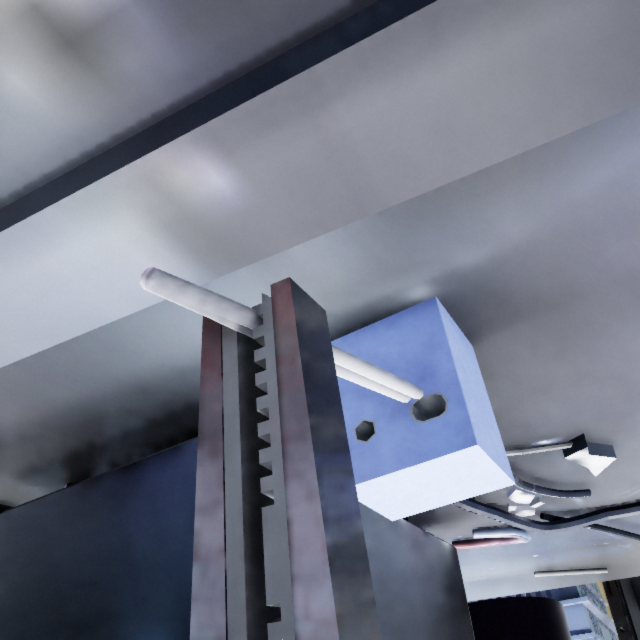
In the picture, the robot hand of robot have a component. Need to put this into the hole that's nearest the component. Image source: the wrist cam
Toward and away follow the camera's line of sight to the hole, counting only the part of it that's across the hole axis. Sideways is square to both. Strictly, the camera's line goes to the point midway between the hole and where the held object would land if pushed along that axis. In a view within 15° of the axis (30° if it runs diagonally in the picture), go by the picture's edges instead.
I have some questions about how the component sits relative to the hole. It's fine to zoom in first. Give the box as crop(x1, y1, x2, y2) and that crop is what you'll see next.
crop(360, 330, 490, 460)
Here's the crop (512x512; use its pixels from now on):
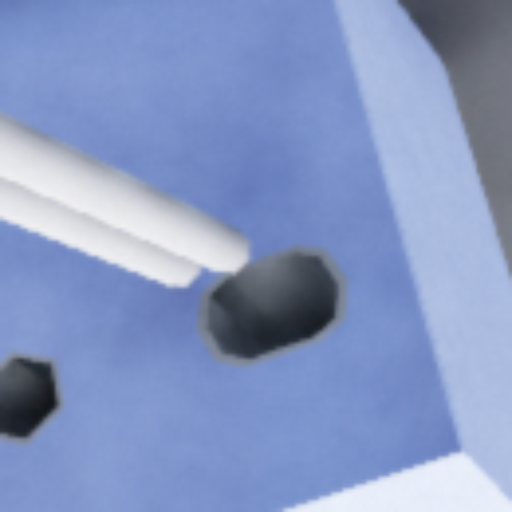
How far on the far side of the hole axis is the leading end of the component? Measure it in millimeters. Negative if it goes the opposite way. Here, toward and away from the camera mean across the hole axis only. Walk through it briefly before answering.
Leading end at [206, 258], hole at [271, 305]
Gap along the axis ≈ 7.7 mm
Pushed straight in, it lands at [250, 301]
Its miss has a component of 17.5 px away from the camera
Scale that way ≈ 12.5 px/mm
Offset = 17.5 / 12.5 = 1.4 mm
Answer: 1.4
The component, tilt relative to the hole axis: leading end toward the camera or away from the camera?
Away
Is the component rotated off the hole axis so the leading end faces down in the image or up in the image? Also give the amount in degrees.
Up, 8°
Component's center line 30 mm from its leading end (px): [24, 177]
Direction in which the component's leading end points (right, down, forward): [0.47, 0.26, 0.84]
